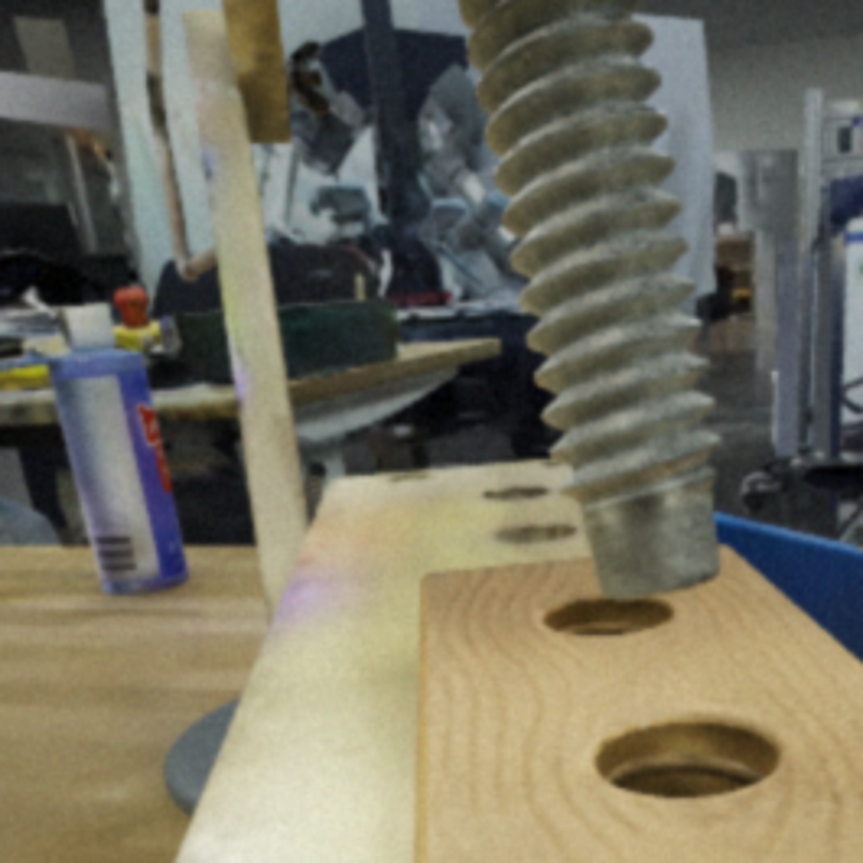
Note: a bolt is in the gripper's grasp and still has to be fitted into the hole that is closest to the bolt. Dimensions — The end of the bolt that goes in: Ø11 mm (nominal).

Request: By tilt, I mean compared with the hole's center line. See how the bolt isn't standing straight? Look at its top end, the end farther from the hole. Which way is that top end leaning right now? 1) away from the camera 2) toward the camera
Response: 1

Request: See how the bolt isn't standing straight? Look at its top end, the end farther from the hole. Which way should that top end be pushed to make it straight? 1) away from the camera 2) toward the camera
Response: 2

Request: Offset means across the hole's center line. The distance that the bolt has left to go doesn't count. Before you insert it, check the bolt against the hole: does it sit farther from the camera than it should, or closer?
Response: Closer
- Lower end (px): [661, 588]
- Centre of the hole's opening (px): [685, 754]
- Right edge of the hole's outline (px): [778, 751]
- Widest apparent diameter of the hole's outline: 182 px
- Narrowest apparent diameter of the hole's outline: 77 px
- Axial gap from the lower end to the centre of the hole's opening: 13 mm
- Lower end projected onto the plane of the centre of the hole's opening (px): [668, 762]
